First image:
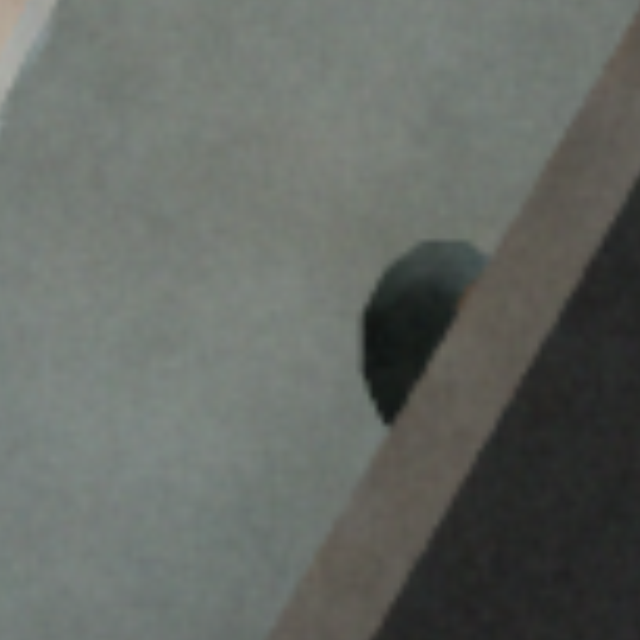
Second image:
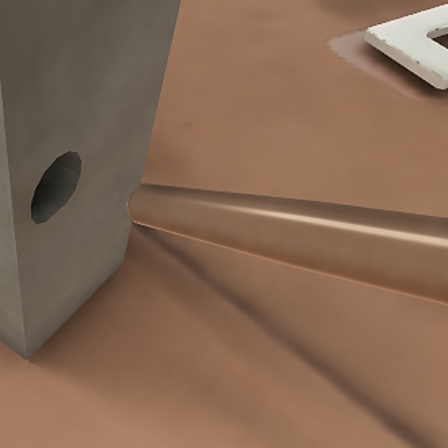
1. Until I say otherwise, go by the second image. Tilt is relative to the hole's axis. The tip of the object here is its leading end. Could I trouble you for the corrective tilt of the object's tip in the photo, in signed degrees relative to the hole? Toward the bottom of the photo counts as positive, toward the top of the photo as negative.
-13.6°

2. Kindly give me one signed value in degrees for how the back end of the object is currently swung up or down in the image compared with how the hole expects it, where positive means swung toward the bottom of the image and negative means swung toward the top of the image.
-13.6°

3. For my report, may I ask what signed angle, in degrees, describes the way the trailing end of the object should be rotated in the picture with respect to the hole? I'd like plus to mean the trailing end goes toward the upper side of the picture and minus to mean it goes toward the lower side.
-13.6°

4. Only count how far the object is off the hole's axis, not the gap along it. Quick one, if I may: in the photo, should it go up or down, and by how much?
Down, 3.3 mm

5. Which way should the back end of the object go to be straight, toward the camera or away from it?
Away from the camera, by 12.1°.

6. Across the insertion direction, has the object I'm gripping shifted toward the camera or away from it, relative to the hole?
It has shifted toward the camera.
